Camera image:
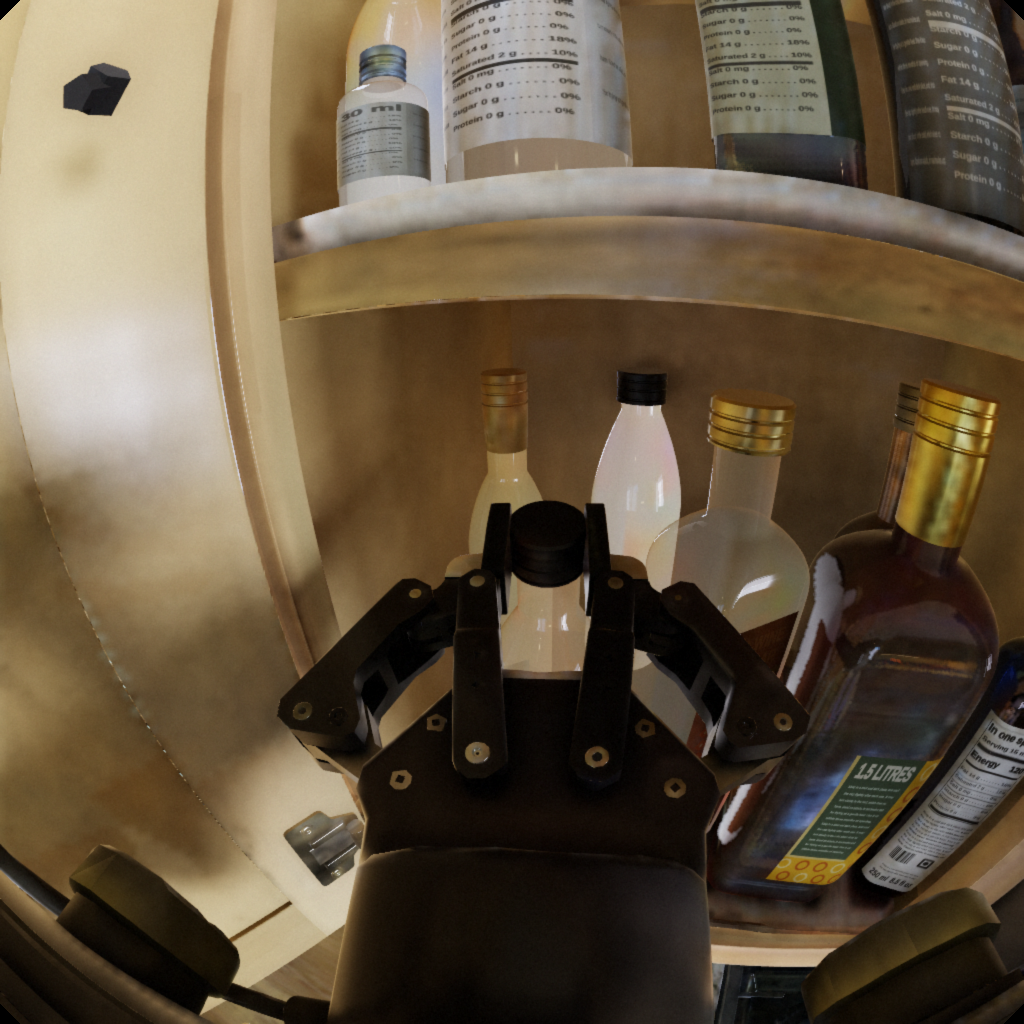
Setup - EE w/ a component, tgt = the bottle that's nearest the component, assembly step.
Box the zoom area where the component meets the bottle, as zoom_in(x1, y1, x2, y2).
zoom_in(480, 520, 600, 640)
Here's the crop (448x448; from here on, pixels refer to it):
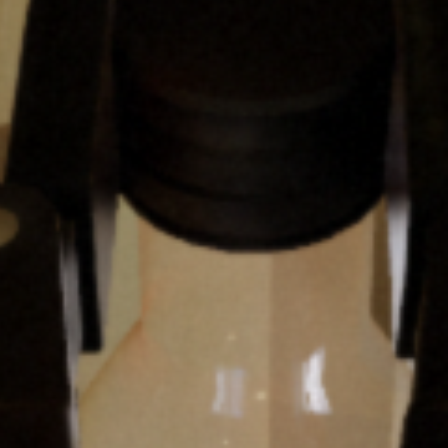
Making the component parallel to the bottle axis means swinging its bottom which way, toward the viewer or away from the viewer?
toward
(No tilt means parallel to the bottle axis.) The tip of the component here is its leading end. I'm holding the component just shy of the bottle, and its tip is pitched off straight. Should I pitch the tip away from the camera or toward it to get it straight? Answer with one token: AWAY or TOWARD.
TOWARD
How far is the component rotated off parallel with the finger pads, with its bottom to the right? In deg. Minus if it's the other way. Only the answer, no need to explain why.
0
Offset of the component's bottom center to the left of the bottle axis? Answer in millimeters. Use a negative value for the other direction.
0.2
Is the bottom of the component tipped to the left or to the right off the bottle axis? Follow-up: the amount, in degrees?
0°
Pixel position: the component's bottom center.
[253, 153]
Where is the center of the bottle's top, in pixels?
[255, 192]
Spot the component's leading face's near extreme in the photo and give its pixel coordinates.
[253, 255]
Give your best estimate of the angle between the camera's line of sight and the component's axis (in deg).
48°
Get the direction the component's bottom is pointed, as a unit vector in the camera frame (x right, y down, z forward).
[0.05, 0.81, 0.59]
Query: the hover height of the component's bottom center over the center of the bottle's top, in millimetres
5.0 mm
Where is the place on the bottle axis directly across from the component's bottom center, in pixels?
[255, 151]
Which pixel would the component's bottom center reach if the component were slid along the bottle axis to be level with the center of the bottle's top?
[253, 194]
